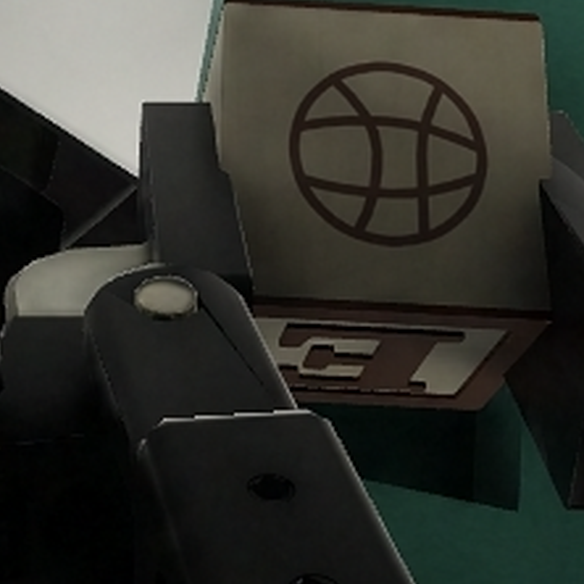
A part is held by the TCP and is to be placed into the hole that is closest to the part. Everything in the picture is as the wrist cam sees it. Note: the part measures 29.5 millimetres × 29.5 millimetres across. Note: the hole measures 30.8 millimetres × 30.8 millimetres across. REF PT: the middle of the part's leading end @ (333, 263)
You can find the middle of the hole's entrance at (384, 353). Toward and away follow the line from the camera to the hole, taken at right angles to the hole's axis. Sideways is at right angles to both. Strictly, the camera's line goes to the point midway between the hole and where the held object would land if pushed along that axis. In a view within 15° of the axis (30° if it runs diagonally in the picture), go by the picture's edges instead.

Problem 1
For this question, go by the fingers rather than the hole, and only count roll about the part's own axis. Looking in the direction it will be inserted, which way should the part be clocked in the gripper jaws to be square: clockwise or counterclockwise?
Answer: Counterclockwise
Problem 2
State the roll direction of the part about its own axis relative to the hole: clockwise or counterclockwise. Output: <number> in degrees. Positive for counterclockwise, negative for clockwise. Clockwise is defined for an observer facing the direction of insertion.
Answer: 8
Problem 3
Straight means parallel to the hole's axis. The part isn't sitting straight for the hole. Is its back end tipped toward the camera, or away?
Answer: Toward
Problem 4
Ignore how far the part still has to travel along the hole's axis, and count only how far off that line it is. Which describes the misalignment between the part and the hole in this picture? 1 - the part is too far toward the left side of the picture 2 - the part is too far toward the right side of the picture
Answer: 1
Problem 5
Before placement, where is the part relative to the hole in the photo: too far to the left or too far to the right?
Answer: It's too far to the left.
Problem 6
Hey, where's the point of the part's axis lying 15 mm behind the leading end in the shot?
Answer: (359, 211)
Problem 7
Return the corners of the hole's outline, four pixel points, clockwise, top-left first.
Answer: (261, 209), (525, 266), (519, 512), (227, 450)
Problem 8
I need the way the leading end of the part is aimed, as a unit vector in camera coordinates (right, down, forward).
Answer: [-0.07, 0.41, 0.91]
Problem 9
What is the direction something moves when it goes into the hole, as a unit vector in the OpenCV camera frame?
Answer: [-0.16, 0.60, 0.79]
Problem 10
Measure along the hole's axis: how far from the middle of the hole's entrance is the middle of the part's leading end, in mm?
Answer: 12.4 mm
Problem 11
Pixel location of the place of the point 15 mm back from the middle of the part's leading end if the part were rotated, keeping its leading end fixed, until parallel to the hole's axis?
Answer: (370, 181)
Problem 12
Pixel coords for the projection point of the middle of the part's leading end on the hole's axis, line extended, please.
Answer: (415, 294)
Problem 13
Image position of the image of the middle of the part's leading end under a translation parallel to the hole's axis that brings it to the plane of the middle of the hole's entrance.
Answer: (307, 324)
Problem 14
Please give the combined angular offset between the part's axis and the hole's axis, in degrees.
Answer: 14
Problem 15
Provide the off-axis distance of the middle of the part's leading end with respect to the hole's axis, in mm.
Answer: 8.9
